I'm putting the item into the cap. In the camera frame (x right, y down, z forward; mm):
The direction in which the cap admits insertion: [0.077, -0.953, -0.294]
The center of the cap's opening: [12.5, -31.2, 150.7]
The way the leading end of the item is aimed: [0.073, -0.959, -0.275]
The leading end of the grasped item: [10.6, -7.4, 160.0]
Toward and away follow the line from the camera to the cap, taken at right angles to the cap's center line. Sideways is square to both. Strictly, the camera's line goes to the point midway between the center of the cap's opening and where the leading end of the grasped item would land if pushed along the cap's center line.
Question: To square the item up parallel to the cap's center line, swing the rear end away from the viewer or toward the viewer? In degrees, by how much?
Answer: 1 degree away
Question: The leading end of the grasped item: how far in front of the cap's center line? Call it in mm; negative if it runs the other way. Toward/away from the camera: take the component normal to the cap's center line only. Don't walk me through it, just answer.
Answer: -1.9
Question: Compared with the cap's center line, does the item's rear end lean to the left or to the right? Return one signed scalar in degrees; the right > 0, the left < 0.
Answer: 0
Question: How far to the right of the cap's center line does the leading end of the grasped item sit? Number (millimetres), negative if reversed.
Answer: -0.1
